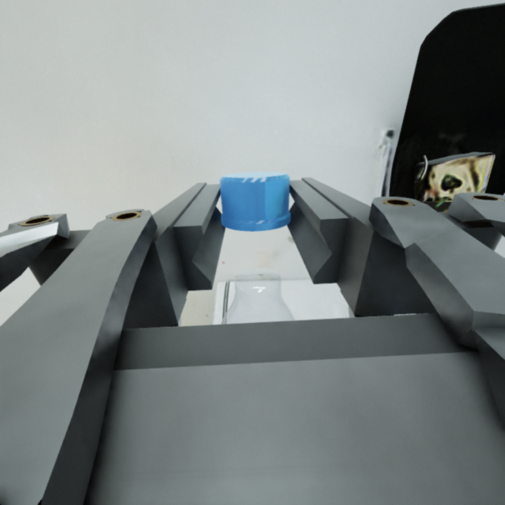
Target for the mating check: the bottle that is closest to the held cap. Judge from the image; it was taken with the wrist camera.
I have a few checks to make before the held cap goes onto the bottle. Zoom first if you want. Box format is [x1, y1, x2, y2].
[140, 160, 320, 340]
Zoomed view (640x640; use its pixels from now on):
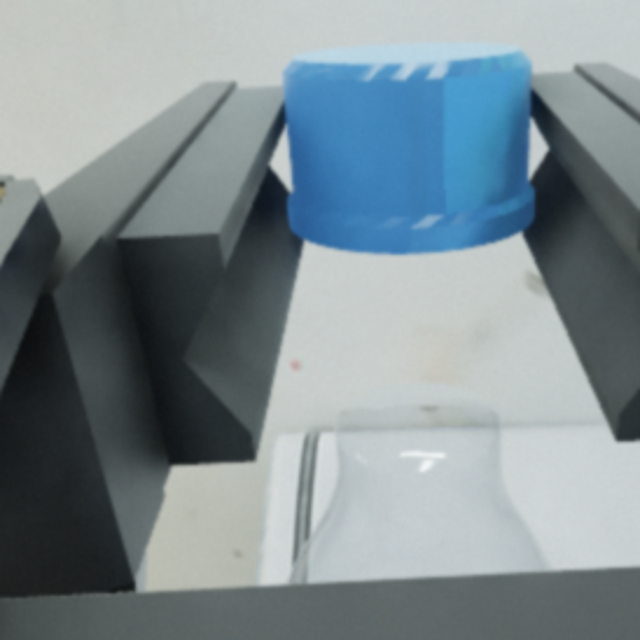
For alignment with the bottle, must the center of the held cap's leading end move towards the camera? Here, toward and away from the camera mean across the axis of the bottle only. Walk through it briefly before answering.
Bottom at (411, 215), bottle at (417, 421)
Gap along the axis ≈ 33.9 mm
Pushed straight on, it lands at (418, 429)
Its miss has a component of 8.2 px towards the camera
Scale that way ≈ 3.44 px/mm
Offset = 8.2 / 3.44 = 2.4 mm
So: No
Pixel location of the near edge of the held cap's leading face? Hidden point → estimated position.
(412, 255)
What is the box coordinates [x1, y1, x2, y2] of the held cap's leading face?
[289, 185, 534, 255]
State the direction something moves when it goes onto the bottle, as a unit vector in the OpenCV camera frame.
[0.04, 0.91, 0.42]
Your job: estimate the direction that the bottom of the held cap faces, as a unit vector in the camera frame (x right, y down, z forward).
[0.04, 0.91, 0.41]
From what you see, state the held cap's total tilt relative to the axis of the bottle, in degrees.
0
